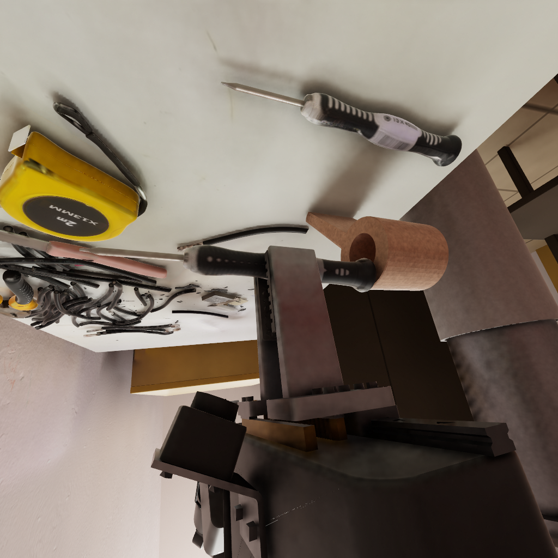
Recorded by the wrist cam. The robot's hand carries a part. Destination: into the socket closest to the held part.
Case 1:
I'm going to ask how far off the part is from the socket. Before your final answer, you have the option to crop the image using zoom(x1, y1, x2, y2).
zoom(280, 190, 440, 350)
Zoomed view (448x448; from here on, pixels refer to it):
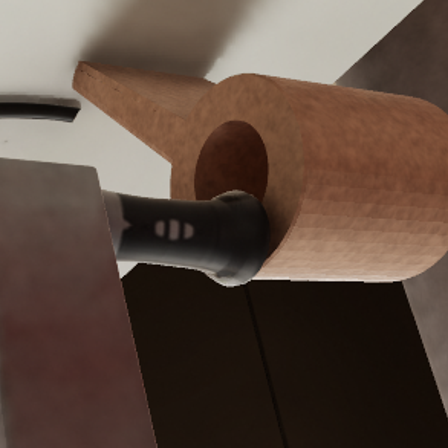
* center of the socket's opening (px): x=228, y=176
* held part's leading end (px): x=242, y=239
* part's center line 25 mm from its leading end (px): x=139, y=229
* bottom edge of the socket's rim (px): x=224, y=232
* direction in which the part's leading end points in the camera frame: [0.93, 0.07, 0.37]
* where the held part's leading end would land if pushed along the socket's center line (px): x=245, y=239
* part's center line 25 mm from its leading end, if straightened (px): x=139, y=234
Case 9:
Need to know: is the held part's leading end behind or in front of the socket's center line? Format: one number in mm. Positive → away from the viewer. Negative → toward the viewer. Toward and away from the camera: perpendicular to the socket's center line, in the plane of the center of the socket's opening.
-7
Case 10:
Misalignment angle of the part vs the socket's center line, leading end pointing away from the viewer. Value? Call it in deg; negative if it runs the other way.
-1
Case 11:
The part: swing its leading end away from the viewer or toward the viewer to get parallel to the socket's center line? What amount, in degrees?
away, 1 deg
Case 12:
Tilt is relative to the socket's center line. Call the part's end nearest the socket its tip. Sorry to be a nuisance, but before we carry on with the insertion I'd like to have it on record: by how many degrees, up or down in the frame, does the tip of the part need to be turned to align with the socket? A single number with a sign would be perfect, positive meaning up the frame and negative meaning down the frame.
+2°
